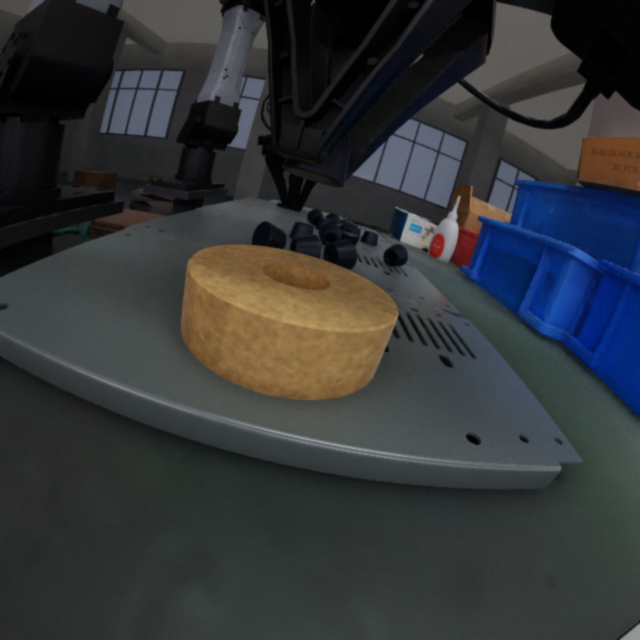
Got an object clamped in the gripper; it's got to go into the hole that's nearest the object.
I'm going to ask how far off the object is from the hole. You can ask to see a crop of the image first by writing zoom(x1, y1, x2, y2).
zoom(180, 130, 390, 340)
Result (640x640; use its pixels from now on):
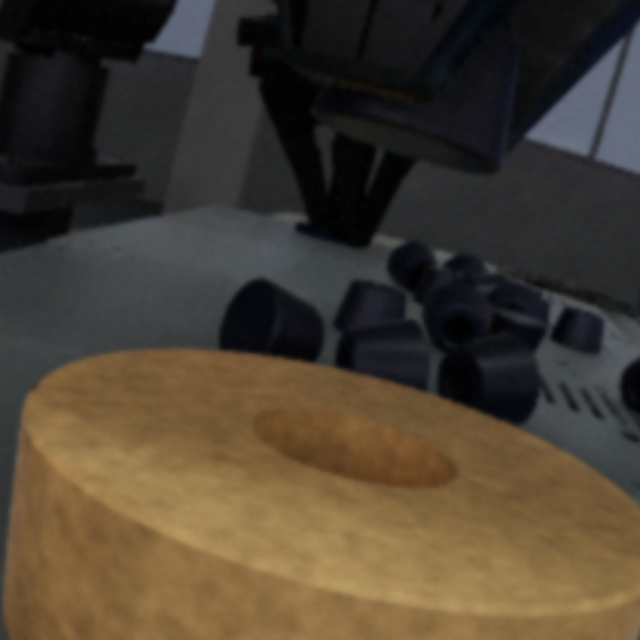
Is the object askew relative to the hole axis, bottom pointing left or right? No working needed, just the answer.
Left
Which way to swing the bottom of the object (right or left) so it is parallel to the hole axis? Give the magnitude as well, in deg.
Right, 2.9 degrees
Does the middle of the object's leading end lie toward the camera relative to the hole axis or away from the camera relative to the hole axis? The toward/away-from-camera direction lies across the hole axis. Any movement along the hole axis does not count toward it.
Away
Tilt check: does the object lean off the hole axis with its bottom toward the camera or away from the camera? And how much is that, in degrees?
Toward, 6.5 degrees
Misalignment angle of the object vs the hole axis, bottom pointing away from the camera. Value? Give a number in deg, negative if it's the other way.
-6.5
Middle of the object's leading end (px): [404, 144]
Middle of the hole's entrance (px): [355, 445]
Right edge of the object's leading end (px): [499, 175]
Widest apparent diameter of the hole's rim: 213 px
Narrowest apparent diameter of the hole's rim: 62 px
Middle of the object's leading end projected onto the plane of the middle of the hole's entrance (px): [331, 419]
